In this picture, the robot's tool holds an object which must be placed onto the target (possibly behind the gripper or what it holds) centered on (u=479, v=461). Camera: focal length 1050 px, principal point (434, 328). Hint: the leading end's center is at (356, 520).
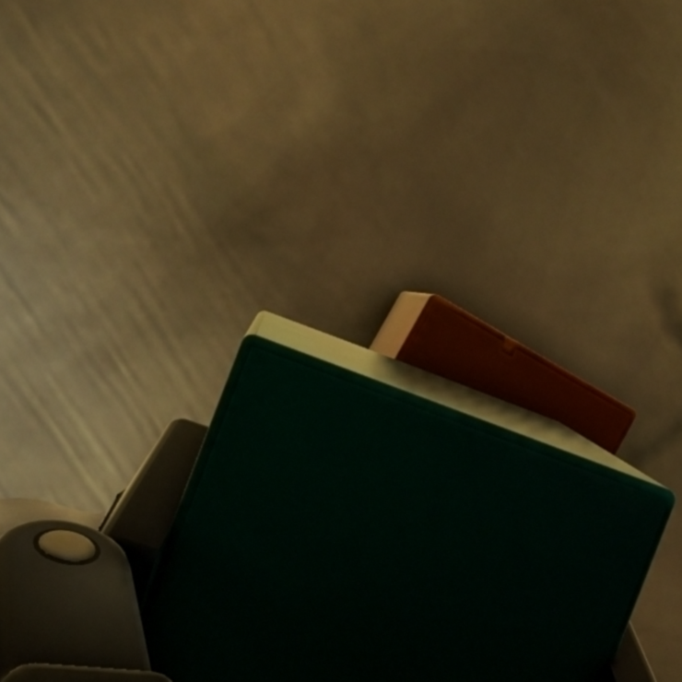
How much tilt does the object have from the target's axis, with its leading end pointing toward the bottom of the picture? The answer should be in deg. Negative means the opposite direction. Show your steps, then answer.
Leading end at (356, 520)
50 mm back along its center line: (381, 638)
If it were straight, that would be at (393, 632)
The difference has a component of 5.5 px toward the bottom of the picture
At about 9.29 px/mm, that's 5.5 / 9.29 = 0.6 mm
Its tail end leans asin(0.6 / 50) = 1° that way, so its leading end points toward the top of the picture
=> -1
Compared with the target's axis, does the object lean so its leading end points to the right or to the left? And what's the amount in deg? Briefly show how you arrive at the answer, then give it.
Leading end at (356, 520)
50 mm back along its center line: (381, 638)
If it were straight, that would be at (393, 632)
The difference has a component of 12.1 px to the left
At about 9.43 px/mm, that's 12.1 / 9.43 = 1.3 mm
Its tail end leans asin(1.3 / 50) = 1° that way, so its leading end points to the right
=> 1 degree right
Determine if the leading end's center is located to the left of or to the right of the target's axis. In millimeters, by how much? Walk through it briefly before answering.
Leading end at (356, 520), target at (479, 461)
Gap along the axis ≈ 1.6 mm
Pushed straight on, it lands at (355, 518)
Its miss has a component of 123.9 px to the left
Scale that way ≈ 6.38 px/mm
Offset = 123.9 / 6.38 = 19.4 mm
=> 19.4 mm left
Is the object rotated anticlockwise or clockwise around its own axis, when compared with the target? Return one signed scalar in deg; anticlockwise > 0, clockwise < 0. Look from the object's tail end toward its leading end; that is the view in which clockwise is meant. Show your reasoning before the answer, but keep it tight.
Across its leading end, its midline runs from (199, 465) to (505, 572)
Matched to the target, that would run from (210, 442) to (495, 595)
So it's rolled about 9° anticlockwise
=> 9
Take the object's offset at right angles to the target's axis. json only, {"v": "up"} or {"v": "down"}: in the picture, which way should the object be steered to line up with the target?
{"v": "up"}
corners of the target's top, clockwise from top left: (433, 291), (643, 412), (523, 627), (307, 512)
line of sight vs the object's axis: 15 degrees
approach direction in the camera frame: [-0.15, -0.06, 0.99]
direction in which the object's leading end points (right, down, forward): [-0.13, -0.07, 0.99]
